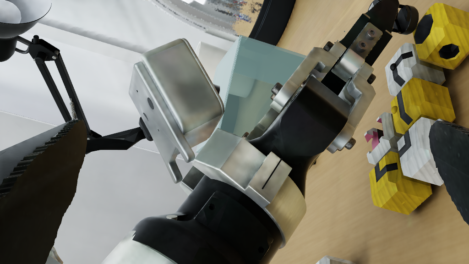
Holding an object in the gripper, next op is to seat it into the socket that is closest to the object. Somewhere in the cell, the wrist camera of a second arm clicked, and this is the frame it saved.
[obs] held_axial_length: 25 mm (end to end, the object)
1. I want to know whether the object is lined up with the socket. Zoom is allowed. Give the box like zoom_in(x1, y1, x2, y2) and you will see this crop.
zoom_in(369, 0, 469, 100)
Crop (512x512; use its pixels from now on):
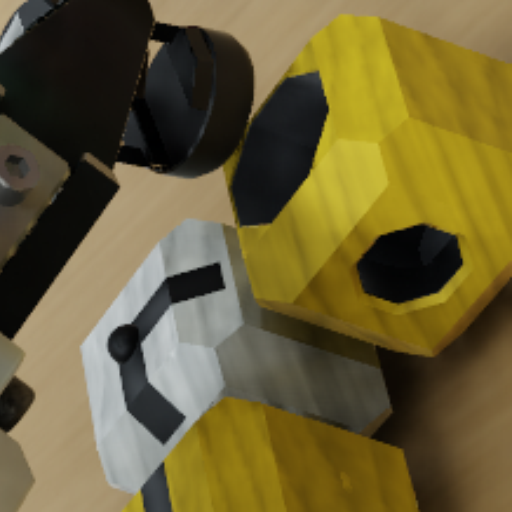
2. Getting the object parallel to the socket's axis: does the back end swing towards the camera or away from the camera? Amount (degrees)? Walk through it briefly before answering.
Leading end at x=219, y=108
10 mm back along its center line: x=141, y=93
If it were straight, that would be at x=142, y=81
The difference has a component of 2.9 px towards the camera
At about 3.52 px/mm, that's 2.9 / 3.52 = 0.8 mm
Its back end leans asin(0.8 / 10) = 5° that way, so its leading end points away from the camera
=> Away, 5°
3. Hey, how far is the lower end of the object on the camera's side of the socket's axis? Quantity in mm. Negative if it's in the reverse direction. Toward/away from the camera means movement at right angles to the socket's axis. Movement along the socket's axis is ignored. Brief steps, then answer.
Leading end at x=219, y=108, socket at x=277, y=148
Gap along the axis ≈ 5.7 mm
Pushed straight in, it lands at x=262, y=123
Its miss has a component of 23.9 px away from the camera
Scale that way ≈ 3.91 px/mm
Offset = 23.9 / 3.91 = 6.1 mm
=> -6.1
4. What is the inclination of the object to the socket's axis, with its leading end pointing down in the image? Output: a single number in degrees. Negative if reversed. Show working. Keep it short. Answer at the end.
Leading end at x=219, y=108
10 mm back along its center line: x=141, y=93
If it were straight, that would be at x=142, y=81
The difference has a component of 11.8 px down in the image
At about 9.09 px/mm, that's 11.8 / 9.09 = 1.3 mm
Its back end leans asin(1.3 / 10) = 7° that way, so its leading end points up in the image
=> -7
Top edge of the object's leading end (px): x=239, y=36
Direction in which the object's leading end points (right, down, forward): [0.96, 0.12, 0.24]
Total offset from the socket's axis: 6.5 mm
